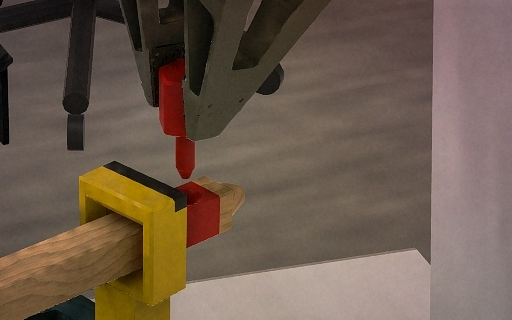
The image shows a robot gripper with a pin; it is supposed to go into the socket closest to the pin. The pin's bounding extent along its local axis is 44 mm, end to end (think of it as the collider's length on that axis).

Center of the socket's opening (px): (184, 196)
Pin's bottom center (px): (185, 177)
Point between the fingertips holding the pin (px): (181, 117)
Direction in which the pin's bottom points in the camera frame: [-0.02, 0.82, 0.57]
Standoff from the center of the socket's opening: 6.3 mm
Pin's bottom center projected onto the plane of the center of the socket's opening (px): (185, 193)
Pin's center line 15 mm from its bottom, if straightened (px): (186, 139)

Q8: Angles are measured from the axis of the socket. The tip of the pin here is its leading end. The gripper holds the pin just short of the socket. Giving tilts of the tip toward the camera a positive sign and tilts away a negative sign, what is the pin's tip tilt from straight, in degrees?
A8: -8.3°

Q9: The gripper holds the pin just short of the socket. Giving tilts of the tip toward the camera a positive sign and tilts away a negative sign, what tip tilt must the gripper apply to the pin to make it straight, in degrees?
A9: +8.3°

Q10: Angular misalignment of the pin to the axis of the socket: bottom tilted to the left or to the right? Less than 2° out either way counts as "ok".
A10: ok

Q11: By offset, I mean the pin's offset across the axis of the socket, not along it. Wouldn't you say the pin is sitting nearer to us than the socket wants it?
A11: No

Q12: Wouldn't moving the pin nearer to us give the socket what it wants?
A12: Yes
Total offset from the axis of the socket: 2.8 mm
